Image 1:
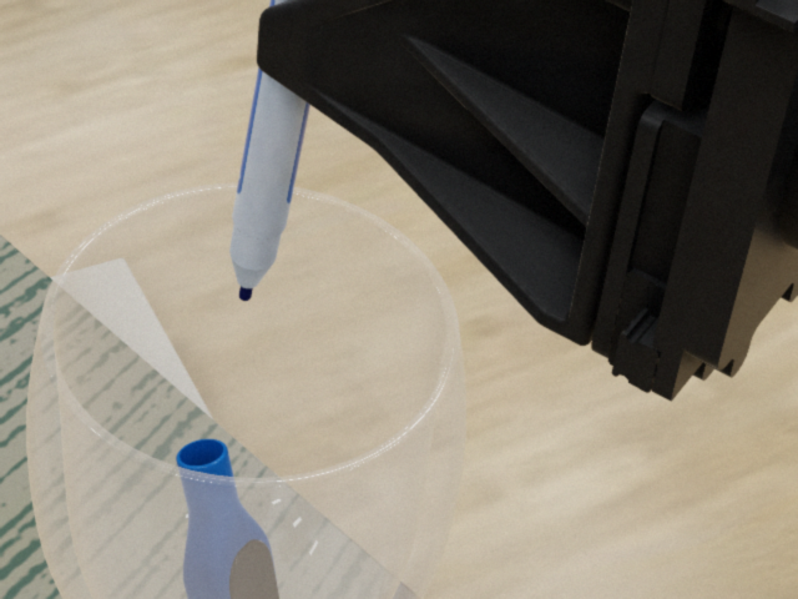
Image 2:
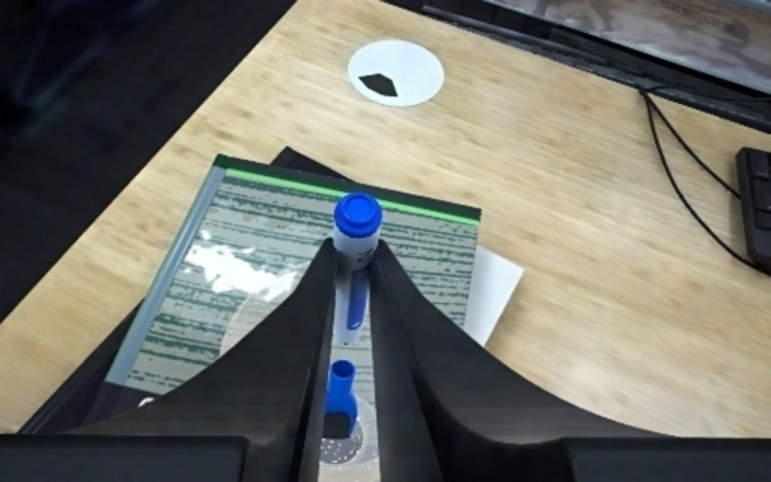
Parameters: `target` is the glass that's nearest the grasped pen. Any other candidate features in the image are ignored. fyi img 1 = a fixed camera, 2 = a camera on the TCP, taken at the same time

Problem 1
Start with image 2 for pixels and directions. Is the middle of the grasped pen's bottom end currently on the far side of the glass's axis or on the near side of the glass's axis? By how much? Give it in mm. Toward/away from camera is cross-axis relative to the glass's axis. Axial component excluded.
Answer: Far side, 4.4 mm

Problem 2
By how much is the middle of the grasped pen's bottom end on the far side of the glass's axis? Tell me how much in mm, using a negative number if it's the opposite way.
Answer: +4.4

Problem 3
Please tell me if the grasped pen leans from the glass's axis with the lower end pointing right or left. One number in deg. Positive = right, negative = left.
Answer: -1

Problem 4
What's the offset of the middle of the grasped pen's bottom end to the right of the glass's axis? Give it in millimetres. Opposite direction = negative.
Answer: +4.0

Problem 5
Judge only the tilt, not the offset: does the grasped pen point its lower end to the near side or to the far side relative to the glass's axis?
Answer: Far side

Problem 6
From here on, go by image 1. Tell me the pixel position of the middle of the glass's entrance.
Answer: (251,325)

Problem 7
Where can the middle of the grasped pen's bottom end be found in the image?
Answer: (244,298)

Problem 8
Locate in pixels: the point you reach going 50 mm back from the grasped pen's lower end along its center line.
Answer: (279,111)

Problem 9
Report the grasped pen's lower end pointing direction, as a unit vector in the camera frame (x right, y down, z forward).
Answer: [-0.17, 0.66, 0.74]

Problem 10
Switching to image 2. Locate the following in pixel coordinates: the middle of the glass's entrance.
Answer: (334,355)

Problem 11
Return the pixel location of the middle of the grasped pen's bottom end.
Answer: (345,342)

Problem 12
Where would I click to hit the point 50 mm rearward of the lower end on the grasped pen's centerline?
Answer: (351,290)

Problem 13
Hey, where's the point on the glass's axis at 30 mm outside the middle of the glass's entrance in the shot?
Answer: (333,319)

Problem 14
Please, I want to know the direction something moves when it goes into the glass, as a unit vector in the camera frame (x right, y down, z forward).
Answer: [-0.07, 0.54, 0.84]

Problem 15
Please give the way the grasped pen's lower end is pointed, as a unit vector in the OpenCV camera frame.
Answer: [-0.09, 0.44, 0.89]

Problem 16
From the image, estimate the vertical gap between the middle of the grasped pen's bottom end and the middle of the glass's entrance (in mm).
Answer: 1.2 mm

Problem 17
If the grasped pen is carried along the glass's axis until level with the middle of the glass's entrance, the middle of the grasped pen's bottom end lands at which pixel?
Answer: (345,343)

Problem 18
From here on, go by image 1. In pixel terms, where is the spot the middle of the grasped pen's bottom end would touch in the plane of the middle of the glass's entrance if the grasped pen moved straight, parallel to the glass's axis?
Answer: (244,302)
